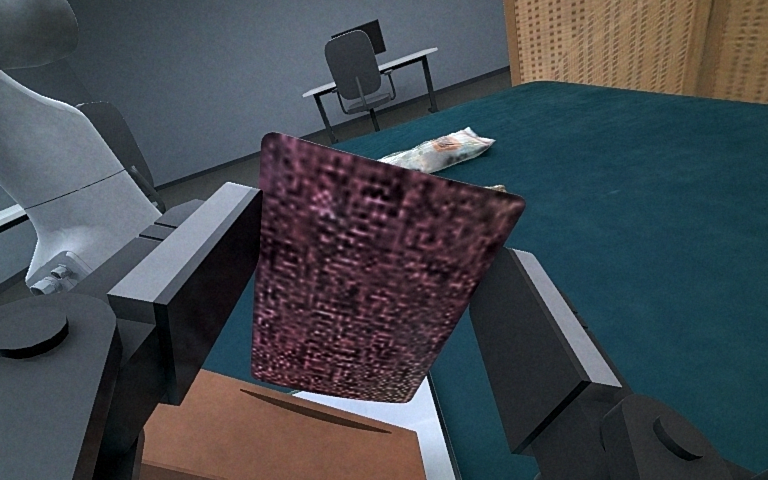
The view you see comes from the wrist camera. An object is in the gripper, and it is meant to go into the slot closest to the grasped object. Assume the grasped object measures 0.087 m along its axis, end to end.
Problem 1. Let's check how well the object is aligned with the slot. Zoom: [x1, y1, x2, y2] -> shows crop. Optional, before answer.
[180, 90, 570, 480]
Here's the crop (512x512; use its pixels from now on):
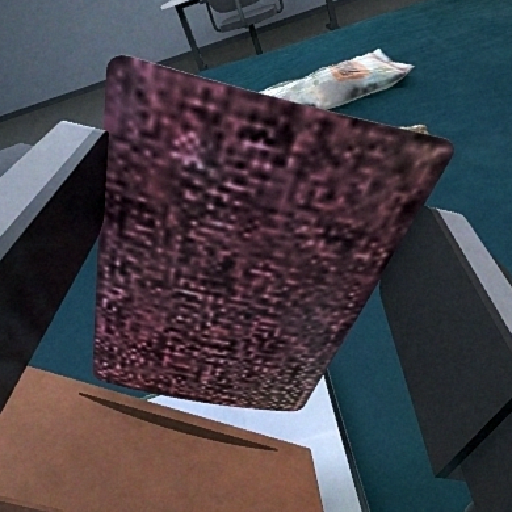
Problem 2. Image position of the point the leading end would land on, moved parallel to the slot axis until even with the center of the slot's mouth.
[184, 427]
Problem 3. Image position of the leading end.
[199, 398]
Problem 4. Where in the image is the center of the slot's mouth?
[182, 427]
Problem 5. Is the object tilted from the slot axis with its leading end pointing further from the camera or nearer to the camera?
Further
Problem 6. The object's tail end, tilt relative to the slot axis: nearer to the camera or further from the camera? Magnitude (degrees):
Nearer, 20.5°
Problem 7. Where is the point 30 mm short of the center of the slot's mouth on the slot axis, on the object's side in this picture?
[226, 340]
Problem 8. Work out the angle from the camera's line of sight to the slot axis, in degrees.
46.1°
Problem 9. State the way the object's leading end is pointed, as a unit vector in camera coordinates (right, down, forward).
[-0.26, 0.79, 0.56]
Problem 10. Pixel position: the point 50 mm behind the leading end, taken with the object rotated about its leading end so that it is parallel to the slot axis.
[279, 240]
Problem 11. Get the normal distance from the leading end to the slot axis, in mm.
0.6 mm
